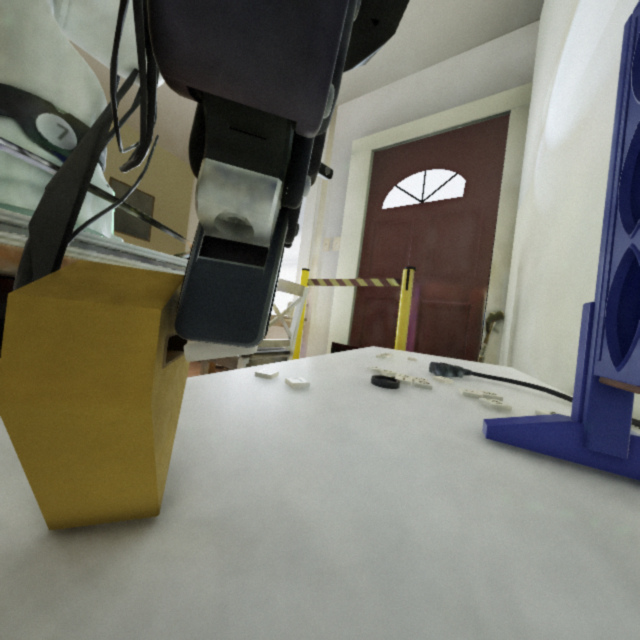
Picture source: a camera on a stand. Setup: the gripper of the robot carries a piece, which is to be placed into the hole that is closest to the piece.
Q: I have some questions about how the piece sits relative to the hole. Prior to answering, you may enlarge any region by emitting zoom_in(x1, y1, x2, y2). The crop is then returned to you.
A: zoom_in(140, 300, 240, 400)
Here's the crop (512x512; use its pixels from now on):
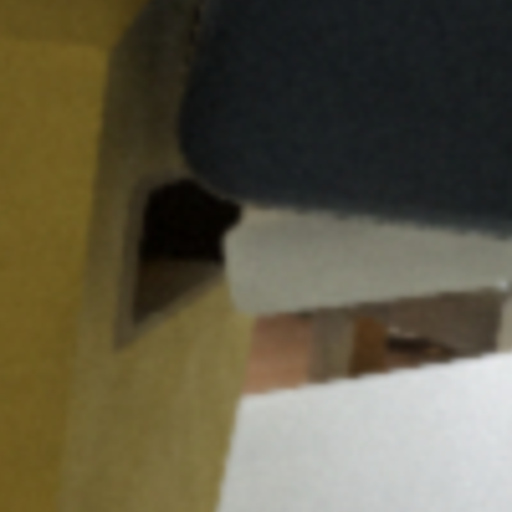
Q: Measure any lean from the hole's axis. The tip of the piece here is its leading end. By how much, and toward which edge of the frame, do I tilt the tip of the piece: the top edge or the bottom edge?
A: 11° toward the top edge
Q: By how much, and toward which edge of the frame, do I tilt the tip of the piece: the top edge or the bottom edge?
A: 11° toward the top edge
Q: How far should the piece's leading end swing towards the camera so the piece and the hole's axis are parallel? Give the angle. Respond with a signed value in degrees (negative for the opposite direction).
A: 8
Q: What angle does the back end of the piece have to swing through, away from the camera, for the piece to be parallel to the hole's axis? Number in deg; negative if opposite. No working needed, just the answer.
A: 8
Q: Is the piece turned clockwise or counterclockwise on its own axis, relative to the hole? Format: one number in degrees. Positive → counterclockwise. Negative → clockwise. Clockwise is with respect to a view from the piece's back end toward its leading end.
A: 8
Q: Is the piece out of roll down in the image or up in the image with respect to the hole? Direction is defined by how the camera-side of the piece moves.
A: down
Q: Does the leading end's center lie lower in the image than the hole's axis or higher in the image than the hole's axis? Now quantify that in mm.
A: higher, 0.4 mm
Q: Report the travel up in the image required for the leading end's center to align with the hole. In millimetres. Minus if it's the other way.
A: -0.4
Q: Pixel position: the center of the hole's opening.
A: [198, 231]
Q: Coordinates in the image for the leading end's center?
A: [275, 229]
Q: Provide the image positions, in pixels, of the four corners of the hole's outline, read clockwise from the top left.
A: [145, 190], [248, 159], [236, 262], [130, 329]
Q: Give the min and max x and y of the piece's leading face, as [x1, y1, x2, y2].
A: [209, 157, 325, 322]
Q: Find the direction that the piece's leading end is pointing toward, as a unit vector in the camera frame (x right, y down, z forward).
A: [-0.98, 0.10, -0.20]
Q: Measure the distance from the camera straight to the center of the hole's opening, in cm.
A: 8.1 cm
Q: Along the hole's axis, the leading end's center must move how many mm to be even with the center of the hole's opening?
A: 4.0 mm
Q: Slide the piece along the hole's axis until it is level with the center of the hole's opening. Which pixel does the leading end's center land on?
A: [198, 224]
